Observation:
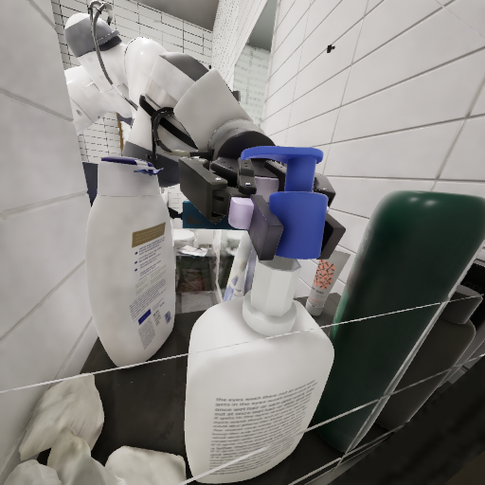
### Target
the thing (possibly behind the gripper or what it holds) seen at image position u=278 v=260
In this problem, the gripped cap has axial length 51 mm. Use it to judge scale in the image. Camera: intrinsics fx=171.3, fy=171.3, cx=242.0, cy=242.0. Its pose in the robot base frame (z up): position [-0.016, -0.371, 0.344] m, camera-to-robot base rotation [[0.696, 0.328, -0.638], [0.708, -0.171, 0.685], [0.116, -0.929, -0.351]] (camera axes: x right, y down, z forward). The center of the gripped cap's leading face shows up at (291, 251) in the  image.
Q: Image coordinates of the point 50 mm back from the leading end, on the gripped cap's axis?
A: (302, 156)

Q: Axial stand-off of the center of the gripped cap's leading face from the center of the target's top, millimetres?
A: 4.8 mm

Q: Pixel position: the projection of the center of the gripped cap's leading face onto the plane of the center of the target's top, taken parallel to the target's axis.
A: (289, 259)

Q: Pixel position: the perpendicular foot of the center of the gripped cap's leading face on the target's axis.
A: (280, 252)

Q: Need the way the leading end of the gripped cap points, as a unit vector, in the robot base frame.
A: [0.16, -0.07, -0.98]

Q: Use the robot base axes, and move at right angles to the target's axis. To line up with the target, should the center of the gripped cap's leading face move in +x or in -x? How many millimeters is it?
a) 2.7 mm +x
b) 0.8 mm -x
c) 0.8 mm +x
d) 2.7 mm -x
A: d

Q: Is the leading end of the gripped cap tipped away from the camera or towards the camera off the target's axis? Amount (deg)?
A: Towards, 7.9°

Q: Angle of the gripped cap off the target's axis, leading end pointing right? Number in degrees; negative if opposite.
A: +6.0

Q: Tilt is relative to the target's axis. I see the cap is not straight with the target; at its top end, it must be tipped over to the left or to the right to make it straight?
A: It must be tipped to the right.

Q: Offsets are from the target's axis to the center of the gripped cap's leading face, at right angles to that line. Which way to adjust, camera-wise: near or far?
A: Near.

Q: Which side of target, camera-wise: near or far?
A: Far.

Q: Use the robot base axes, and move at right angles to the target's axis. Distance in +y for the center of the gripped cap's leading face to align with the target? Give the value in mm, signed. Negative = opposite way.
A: -6.9

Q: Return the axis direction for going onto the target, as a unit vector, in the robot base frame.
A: [0.00, 0.00, -1.00]

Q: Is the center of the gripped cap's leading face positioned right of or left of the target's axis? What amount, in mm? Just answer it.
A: Right, 5.6 mm

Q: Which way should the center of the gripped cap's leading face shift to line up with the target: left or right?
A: Left

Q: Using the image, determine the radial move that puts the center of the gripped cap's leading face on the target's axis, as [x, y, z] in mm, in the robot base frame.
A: [-2.7, -6.9, 0.0]
